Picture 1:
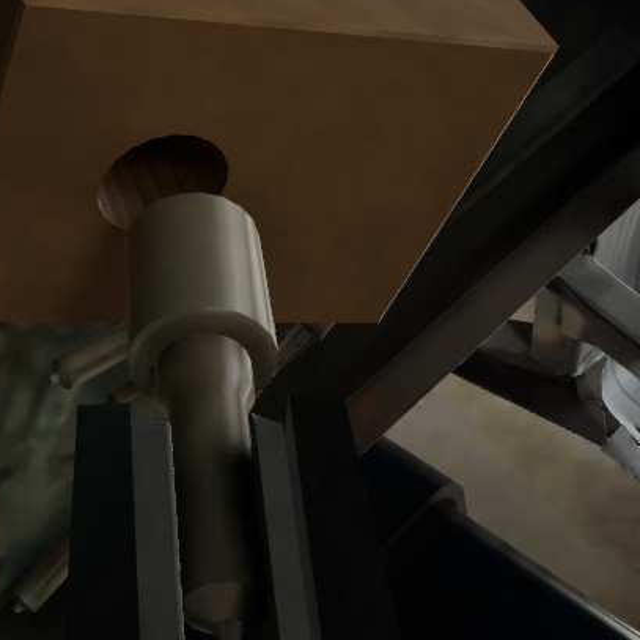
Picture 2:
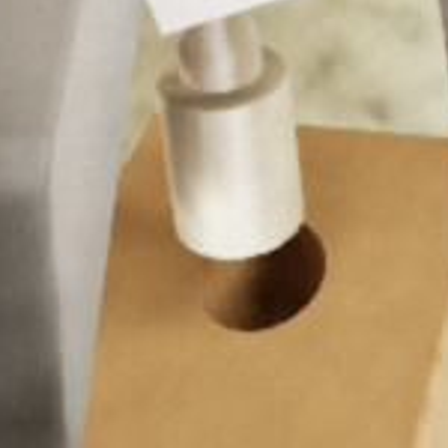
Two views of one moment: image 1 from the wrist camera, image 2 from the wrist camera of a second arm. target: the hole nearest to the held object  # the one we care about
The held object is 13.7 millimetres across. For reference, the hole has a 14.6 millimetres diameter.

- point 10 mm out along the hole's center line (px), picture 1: [190, 252]
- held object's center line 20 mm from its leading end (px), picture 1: [204, 388]
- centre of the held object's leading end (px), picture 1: [191, 242]
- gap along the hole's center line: 9 mm
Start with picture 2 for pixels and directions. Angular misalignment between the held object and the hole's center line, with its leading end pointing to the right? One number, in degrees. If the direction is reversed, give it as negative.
-11
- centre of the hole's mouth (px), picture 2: [261, 271]
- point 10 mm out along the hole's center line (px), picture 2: [237, 206]
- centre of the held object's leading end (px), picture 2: [239, 219]
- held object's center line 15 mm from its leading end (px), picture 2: [224, 91]
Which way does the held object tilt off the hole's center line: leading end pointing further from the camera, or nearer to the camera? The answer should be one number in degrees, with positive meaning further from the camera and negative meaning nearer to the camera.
-10
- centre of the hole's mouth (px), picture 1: [163, 185]
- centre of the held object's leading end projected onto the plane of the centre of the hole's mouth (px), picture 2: [259, 276]
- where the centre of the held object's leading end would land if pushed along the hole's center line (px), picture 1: [168, 185]
